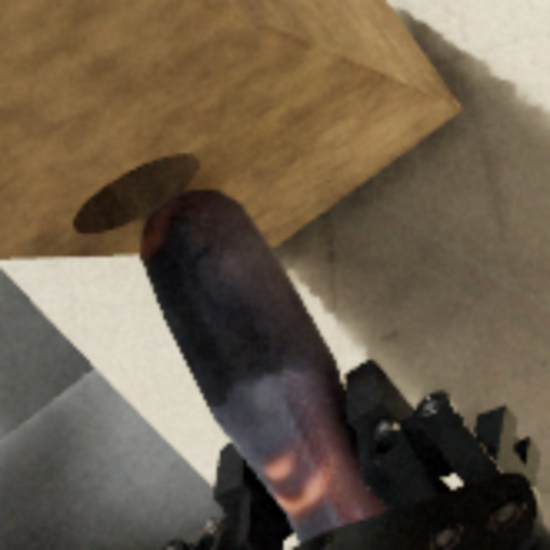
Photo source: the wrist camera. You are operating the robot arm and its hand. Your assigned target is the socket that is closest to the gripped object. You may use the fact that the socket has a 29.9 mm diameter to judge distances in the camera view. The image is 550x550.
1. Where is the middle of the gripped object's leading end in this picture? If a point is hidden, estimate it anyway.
(174, 201)
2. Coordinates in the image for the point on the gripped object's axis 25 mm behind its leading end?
(227, 298)
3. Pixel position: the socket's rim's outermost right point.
(199, 160)
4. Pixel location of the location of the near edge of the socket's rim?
(123, 173)
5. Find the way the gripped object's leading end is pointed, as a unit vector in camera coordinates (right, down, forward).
[-0.46, -0.81, 0.36]
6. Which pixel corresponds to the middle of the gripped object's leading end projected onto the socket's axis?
(139, 199)
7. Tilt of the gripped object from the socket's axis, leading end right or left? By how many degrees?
1° right
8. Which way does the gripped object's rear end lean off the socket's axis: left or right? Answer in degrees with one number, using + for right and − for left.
-1
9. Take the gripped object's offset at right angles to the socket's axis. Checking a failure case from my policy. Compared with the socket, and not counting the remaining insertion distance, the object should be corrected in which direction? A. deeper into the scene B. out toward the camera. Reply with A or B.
B
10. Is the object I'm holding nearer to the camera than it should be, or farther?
It's farther than it should be.
